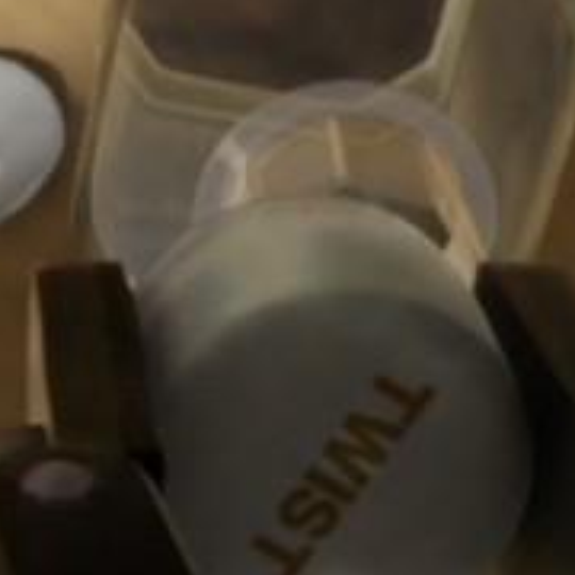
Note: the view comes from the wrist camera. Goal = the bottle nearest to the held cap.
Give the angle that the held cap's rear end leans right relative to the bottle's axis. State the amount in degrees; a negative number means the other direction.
6.4

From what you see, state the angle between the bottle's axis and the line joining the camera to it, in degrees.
23.9 degrees

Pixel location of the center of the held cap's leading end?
[293, 370]

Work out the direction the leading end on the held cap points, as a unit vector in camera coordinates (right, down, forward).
[0.00, -0.27, 0.96]

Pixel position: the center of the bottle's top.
[355, 298]

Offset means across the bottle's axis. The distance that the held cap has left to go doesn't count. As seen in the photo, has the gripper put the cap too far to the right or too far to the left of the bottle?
It has put it too far to the left.

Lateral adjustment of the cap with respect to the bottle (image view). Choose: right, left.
Right

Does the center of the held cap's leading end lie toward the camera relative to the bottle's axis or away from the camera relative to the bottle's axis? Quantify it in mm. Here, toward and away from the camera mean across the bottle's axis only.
Toward, 6.3 mm

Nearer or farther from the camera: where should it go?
farther

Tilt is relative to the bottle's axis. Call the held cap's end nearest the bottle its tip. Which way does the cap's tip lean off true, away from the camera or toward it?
Away

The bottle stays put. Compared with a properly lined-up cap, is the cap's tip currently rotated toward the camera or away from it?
The tip is rotated 3.3° away from the camera.

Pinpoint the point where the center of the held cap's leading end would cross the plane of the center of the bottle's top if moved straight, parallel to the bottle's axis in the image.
[281, 247]

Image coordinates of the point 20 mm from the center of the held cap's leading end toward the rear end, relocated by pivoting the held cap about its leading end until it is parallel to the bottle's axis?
[304, 485]

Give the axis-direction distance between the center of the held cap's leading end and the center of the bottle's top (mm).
27.8 mm

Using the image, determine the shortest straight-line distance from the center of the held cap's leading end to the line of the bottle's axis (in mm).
9.0 mm
